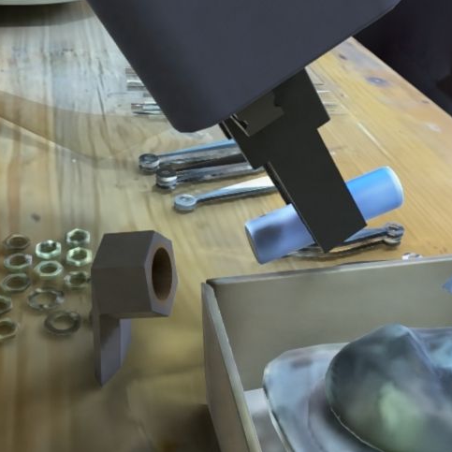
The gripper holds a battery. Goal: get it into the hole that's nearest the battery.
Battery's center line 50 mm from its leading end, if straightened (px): (415, 233)
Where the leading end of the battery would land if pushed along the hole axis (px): (160, 250)

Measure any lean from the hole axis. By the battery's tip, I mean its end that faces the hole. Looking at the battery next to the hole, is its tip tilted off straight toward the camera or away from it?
Its tip is tilted off toward the camera.

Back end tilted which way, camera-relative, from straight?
Away from the camera.
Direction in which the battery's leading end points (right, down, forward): [-0.91, 0.36, -0.18]

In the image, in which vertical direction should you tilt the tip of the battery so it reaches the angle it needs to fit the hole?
Up
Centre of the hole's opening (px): (162, 274)
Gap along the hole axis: 3.01 cm
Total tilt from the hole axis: 27.2°
